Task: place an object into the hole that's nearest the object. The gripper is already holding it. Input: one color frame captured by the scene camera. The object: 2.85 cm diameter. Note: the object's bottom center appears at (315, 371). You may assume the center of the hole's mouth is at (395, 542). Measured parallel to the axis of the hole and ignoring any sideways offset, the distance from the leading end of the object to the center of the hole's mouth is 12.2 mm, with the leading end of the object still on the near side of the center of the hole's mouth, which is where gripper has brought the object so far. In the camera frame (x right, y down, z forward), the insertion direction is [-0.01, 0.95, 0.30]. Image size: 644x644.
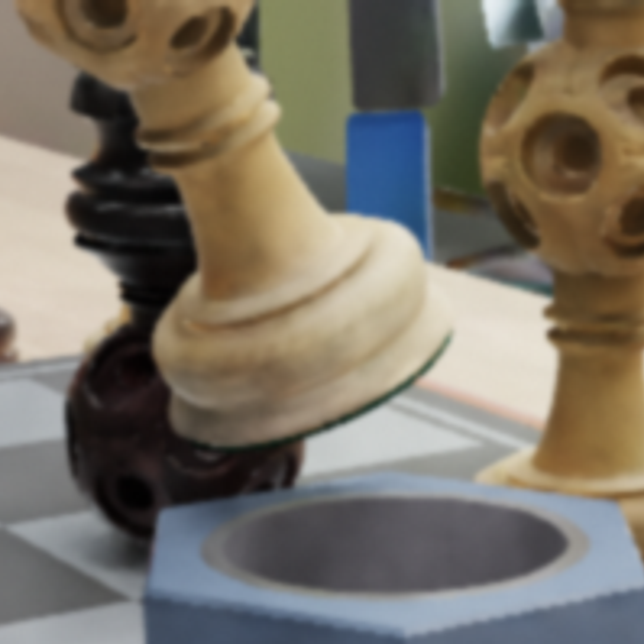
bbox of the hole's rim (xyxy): [223, 496, 568, 593]
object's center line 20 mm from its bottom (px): (235, 183)
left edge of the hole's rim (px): (220, 544)
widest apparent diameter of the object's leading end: 304 px
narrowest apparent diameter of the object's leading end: 118 px
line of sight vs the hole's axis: 73.5 degrees
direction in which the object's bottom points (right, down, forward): [0.32, 0.81, 0.49]
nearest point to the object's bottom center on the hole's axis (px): (393, 410)
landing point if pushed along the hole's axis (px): (318, 495)
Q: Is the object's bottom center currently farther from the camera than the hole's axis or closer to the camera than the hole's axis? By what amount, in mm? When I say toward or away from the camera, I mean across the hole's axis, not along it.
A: 16.0 mm farther
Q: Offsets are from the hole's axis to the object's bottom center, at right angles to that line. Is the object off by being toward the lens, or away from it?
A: Away from the lens, 16.0 mm.
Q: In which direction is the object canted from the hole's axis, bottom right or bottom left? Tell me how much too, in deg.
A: 20.1 degrees right
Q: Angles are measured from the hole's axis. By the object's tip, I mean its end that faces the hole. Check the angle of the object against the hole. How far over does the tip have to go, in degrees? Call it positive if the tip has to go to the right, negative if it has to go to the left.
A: -20.1°
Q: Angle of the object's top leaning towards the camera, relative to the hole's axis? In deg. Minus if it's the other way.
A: 12.0
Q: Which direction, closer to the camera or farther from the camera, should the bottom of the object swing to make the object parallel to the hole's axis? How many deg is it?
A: 12.0 degrees closer
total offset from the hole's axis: 17.5 mm
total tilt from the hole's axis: 23.3 degrees
